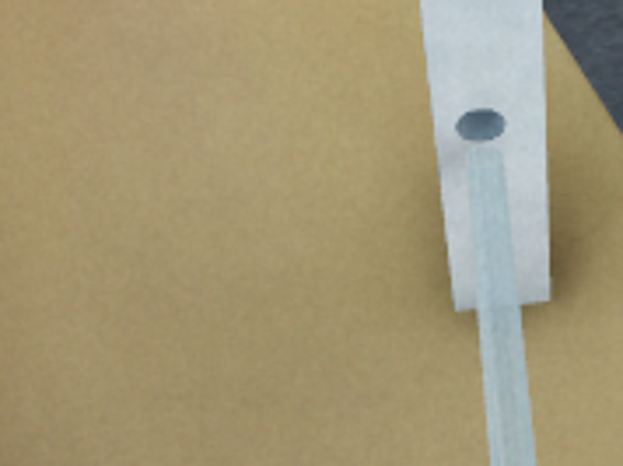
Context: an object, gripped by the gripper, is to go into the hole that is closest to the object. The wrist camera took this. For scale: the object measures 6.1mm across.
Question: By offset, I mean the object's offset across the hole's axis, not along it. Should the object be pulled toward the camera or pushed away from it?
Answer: pulled
